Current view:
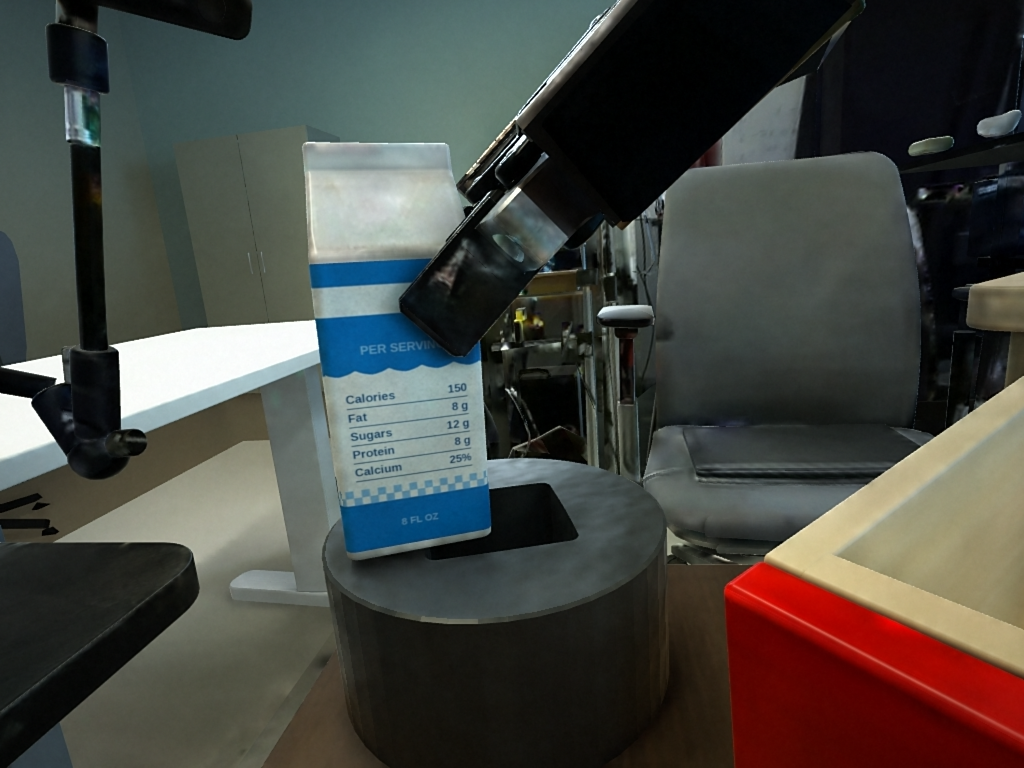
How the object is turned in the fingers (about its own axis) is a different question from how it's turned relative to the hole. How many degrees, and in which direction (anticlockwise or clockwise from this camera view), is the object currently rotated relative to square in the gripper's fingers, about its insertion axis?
4°, anticlockwise
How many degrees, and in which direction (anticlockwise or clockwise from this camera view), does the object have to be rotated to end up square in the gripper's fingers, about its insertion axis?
4°, clockwise
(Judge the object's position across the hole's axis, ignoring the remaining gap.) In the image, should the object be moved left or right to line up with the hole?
Right
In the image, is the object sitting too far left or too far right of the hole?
Left
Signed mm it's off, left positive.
24 mm
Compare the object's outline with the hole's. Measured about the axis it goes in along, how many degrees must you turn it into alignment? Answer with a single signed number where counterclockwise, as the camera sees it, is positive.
-8 degrees
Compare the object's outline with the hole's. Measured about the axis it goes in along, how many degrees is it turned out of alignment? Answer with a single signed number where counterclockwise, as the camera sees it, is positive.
+8 degrees
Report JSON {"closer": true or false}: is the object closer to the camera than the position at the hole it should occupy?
{"closer": true}
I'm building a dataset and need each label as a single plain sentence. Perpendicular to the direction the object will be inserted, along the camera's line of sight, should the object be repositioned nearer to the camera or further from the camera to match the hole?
It should be repositioned further from the camera.
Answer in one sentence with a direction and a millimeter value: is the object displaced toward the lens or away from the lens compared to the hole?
It is displaced 1 mm toward the lens.
